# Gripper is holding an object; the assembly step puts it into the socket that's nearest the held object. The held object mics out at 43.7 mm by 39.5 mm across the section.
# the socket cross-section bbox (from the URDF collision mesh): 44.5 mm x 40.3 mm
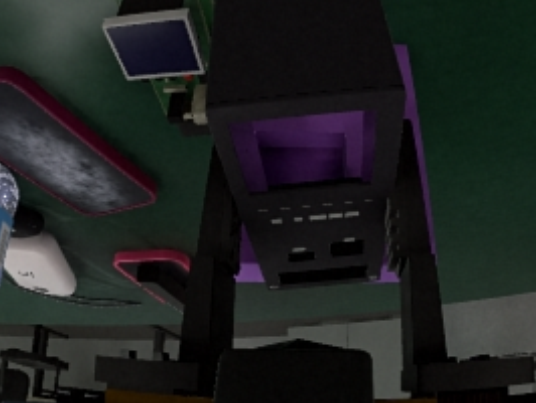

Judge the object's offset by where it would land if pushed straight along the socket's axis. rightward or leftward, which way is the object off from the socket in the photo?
rightward

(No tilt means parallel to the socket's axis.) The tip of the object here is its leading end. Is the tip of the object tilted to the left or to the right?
The tip is tilted to the right.

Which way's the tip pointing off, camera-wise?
Toward the camera.

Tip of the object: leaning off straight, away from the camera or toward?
Toward

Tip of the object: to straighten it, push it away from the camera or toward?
Away

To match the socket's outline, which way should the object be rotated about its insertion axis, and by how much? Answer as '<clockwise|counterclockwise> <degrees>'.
clockwise 4.0

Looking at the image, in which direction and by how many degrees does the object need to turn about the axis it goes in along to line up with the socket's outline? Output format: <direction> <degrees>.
clockwise 4.0

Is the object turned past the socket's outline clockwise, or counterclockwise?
counterclockwise

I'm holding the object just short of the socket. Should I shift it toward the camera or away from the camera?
I should shift it away from the camera.

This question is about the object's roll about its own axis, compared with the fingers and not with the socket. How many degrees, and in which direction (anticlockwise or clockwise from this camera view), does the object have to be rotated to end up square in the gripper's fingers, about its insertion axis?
5.2°, clockwise
